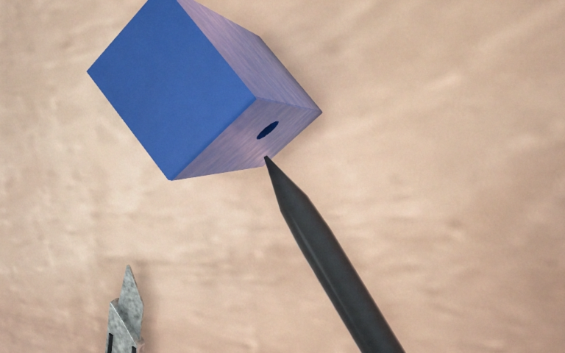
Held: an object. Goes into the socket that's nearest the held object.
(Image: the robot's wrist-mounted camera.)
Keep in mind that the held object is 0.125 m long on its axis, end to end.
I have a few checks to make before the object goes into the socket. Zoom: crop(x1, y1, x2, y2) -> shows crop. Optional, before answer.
crop(200, 90, 350, 240)
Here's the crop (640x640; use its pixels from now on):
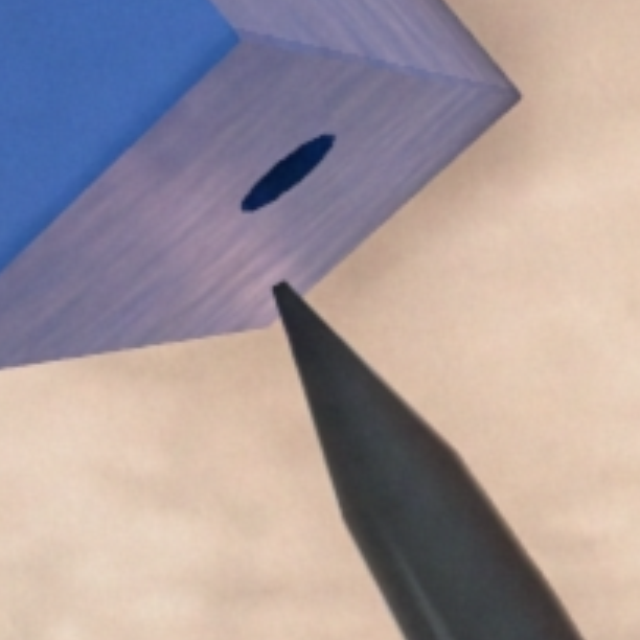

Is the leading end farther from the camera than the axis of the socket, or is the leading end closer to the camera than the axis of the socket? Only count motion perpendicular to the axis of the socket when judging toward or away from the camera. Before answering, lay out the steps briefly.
Leading end at (278, 284), socket at (287, 173)
Gap along the axis ≈ 5.9 mm
Pushed straight in, it lands at (218, 209)
Its miss has a component of 15.4 px closer to the camera
Scale that way ≈ 4.01 px/mm
Offset = 15.4 / 4.01 = 3.8 mm
=> Closer

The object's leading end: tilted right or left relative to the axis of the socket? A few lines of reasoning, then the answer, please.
Leading end at (278, 284)
20 mm back along its center line: (452, 575)
If it were straight, that would be at (490, 549)
The difference has a component of 44.9 px left
At about 17.29 px/mm, that's 44.9 / 17.29 = 2.6 mm
Its back end leans asin(2.6 / 20) = 7° that way, so its leading end points right
=> Right
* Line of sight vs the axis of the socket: 76°
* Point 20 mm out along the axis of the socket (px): (492, 425)
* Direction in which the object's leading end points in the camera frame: [-0.51, -0.85, 0.16]
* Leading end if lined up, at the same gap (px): (346, 246)
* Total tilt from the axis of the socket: 8°
